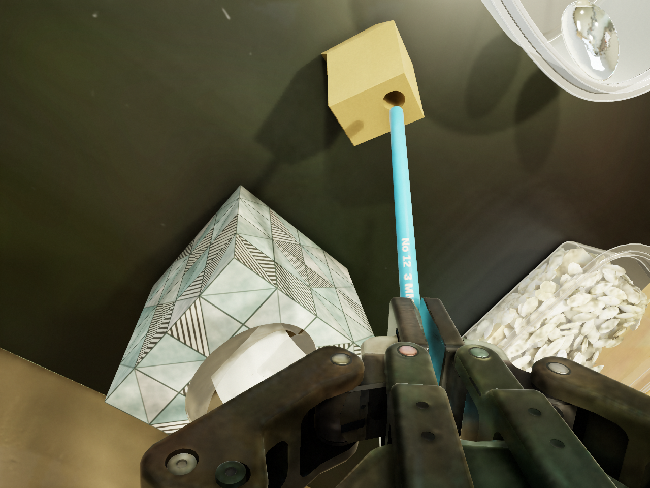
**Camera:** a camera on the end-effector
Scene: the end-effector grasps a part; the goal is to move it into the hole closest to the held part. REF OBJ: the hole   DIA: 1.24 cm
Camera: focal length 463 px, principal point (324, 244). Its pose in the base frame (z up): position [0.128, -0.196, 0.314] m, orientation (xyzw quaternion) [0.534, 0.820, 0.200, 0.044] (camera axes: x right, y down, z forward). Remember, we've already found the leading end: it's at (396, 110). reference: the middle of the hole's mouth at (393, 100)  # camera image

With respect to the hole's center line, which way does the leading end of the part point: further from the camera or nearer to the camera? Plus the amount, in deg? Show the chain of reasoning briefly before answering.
If it were straight, the part would be seen about 38° from end-on
It's seen about 37° from end-on
Its back end leans 38 - 37 = 1° nearer to the camera, so its leading end points further from the camera
So: further, 1°
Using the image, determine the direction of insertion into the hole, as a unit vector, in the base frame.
[-0.51, -0.12, -0.85]
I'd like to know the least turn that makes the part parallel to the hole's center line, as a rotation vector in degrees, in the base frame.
[-3, -1, 2]
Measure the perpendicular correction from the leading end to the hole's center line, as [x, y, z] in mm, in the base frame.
[2.7, 2.6, -2.0]
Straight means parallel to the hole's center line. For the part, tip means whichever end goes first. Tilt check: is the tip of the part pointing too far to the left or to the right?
right
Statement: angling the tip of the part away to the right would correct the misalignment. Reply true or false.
false
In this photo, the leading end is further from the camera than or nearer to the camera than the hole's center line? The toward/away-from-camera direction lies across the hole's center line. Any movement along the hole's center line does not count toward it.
nearer
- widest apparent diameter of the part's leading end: 14 px
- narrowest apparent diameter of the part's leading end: 11 px
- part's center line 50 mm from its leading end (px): (401, 178)
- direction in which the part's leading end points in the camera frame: [0.05, -0.80, 0.60]
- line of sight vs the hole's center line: 37°
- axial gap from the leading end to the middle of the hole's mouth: 14.6 mm
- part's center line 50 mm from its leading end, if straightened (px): (407, 178)
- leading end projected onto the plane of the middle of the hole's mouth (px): (393, 94)
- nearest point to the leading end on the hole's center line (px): (396, 117)
